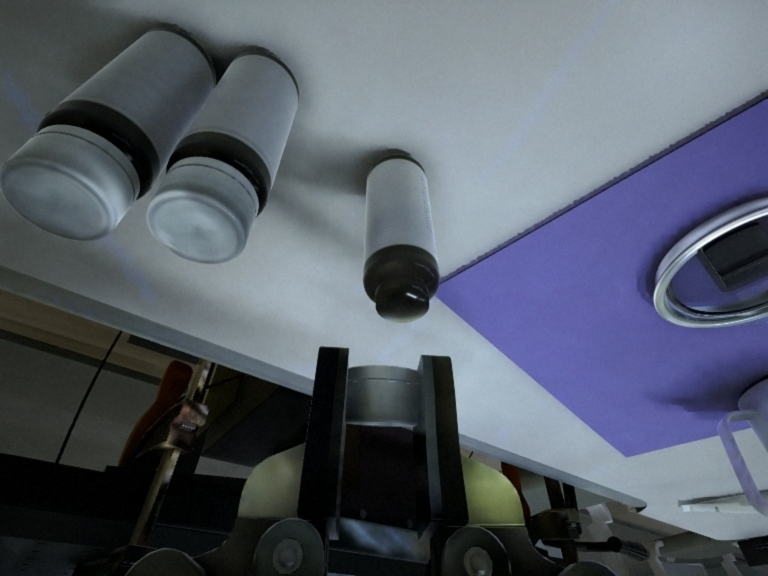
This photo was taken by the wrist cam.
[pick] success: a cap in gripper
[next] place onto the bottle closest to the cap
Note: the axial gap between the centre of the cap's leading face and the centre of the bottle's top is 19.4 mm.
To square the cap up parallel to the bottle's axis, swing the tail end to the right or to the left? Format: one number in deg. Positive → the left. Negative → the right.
-3
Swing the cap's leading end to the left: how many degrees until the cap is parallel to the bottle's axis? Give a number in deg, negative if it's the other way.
+3
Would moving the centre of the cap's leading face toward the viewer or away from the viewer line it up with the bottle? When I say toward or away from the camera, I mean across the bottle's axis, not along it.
toward
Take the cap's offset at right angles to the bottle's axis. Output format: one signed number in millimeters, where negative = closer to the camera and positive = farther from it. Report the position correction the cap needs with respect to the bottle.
-4.8
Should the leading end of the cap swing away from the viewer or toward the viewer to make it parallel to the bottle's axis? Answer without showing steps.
away
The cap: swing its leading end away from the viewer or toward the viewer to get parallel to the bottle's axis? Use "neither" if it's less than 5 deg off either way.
away
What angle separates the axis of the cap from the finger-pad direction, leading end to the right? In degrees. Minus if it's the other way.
0
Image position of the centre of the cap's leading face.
(383,372)
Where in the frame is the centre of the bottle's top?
(402,306)
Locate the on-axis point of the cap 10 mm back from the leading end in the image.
(381,410)
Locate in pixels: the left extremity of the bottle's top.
(375,307)
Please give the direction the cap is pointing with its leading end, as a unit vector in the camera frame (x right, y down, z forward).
[0.04, -0.93, 0.37]
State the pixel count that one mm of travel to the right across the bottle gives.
3.4
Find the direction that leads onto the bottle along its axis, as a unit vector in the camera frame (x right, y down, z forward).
[-0.01, -0.74, 0.67]
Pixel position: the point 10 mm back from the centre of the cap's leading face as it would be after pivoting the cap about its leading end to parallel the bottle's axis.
(383,406)
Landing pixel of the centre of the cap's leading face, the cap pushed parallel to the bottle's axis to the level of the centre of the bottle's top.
(383,316)
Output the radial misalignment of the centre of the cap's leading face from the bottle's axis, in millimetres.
7.6
